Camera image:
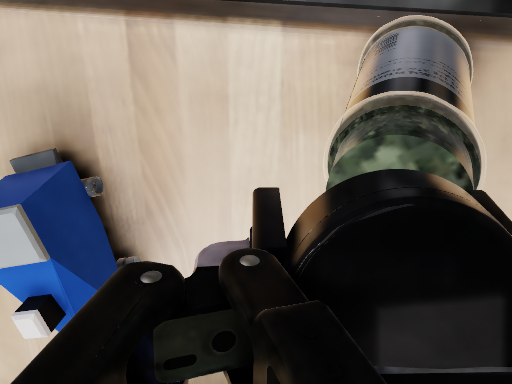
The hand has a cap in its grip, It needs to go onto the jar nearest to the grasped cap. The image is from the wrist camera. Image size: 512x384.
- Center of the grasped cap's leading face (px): [389, 275]
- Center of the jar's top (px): [397, 201]
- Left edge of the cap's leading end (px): [278, 270]
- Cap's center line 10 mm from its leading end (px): [398, 296]
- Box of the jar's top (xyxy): [325, 134, 475, 262]
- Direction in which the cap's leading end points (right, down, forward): [0.01, -0.30, 0.95]
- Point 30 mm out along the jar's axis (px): [389, 262]
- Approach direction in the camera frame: [0.26, -0.48, 0.84]
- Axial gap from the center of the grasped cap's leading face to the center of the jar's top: 41 mm
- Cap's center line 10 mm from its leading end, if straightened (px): [385, 303]
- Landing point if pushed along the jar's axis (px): [400, 188]
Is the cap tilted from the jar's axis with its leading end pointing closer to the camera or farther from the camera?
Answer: Farther
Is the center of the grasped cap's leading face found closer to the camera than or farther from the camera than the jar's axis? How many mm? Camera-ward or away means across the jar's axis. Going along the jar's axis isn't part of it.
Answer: 4 mm closer
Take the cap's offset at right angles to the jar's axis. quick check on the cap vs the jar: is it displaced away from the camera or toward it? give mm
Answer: toward the camera, 4 mm
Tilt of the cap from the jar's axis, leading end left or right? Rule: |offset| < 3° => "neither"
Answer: Left
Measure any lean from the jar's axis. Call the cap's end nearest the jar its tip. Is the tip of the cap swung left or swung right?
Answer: It's swung left.
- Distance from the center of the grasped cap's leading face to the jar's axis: 4 mm
